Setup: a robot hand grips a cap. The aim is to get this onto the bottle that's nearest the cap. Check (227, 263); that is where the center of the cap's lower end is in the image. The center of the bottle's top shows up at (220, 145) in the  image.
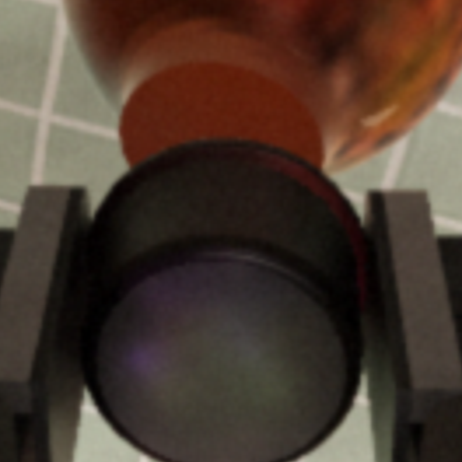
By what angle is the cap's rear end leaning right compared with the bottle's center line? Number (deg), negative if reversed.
+5
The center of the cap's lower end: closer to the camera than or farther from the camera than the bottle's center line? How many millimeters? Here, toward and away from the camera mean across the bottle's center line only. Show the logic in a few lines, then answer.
Leading end at (227, 263), bottle at (220, 145)
Gap along the axis ≈ 16.7 mm
Pushed straight on, it lands at (250, 171)
Its miss has a component of 16.0 px farther from the camera
Scale that way ≈ 5.93 px/mm
Offset = 16.0 / 5.93 = 2.7 mm
Answer: farther, 2.7 mm
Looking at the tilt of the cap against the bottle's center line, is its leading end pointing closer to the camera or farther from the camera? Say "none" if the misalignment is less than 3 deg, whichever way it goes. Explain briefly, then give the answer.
If it were straight, the cap would be seen about 46° from end-on
It's seen about 32° from end-on
Its rear end leans 46 - 32 = 14° closer to the camera, so its leading end points farther from the camera
Answer: farther
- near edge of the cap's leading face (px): (257, 139)
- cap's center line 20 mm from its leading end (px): (220, 362)
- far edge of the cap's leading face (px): (198, 378)
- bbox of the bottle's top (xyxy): [117, 62, 324, 224]
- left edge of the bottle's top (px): (119, 117)
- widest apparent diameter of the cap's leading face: 285 px
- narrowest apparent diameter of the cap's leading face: 244 px
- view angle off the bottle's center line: 42 deg
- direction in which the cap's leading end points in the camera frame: [0.08, -0.37, 0.93]
